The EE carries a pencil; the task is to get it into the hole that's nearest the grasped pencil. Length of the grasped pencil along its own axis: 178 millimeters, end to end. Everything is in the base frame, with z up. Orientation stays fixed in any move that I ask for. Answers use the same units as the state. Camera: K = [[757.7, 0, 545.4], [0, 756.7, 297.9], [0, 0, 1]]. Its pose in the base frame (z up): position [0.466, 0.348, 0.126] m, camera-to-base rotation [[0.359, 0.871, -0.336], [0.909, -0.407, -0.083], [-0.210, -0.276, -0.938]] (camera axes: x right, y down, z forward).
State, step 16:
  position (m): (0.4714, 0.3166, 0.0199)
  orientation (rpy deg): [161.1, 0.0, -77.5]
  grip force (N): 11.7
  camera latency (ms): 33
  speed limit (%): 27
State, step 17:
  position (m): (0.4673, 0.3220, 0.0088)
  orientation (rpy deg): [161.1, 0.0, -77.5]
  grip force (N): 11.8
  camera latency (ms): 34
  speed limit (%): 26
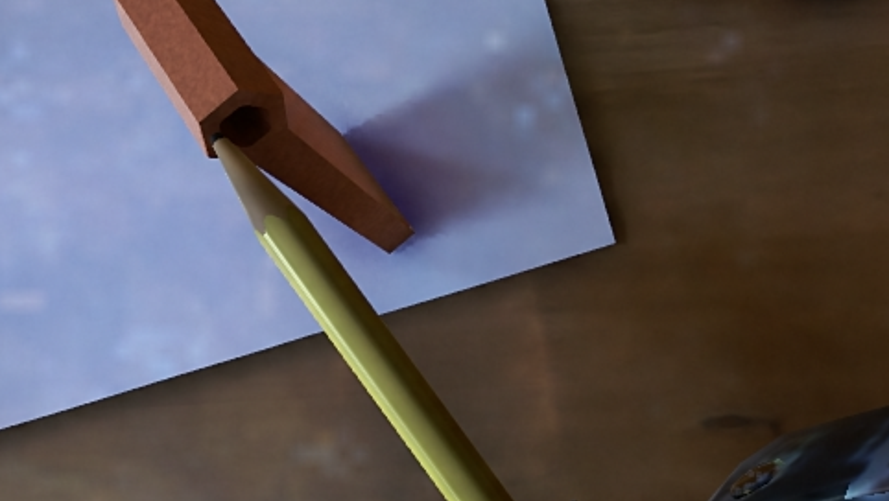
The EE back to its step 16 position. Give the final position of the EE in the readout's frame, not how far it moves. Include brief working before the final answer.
Now at (0.4673, 0.3220, 0.0088)
Move by (0.0041, -0.0054, 0.0111)
x: 0.4673 + 0.0041 = 0.4714
y: 0.3220 - 0.0054 = 0.3166
z: 0.0088 + 0.0111 = 0.0199
Answer: (0.4714, 0.3166, 0.0199)

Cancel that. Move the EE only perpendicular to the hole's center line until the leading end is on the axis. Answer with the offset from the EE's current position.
(-0.0009, 0.0034, -0.0044)
